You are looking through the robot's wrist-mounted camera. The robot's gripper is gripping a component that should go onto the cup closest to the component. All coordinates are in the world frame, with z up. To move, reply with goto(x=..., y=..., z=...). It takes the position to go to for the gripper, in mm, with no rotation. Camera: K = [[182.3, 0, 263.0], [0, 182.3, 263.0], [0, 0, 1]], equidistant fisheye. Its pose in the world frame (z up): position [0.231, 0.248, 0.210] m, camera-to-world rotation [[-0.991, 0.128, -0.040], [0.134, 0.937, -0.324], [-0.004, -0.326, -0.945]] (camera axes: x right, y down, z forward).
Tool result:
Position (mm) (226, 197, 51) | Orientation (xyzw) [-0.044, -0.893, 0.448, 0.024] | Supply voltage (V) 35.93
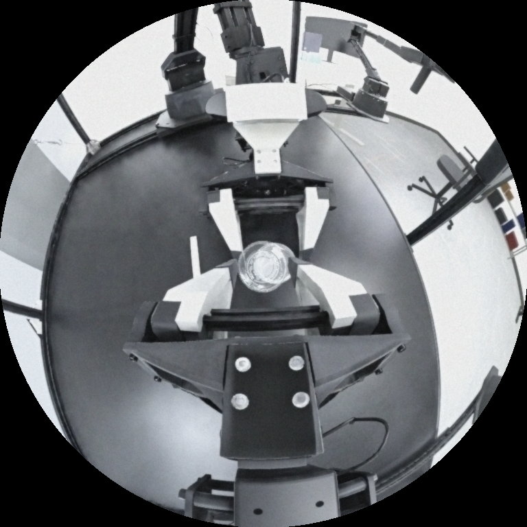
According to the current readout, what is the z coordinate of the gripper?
51
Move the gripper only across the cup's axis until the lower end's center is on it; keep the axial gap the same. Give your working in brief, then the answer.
Now at (226, 197, 51)
Move by (-13, -7, 0)
x: 226 - 13 = 213
y: 197 - 7 = 190
z: 51 + 0 = 51
=> goto(x=213, y=190, z=51)
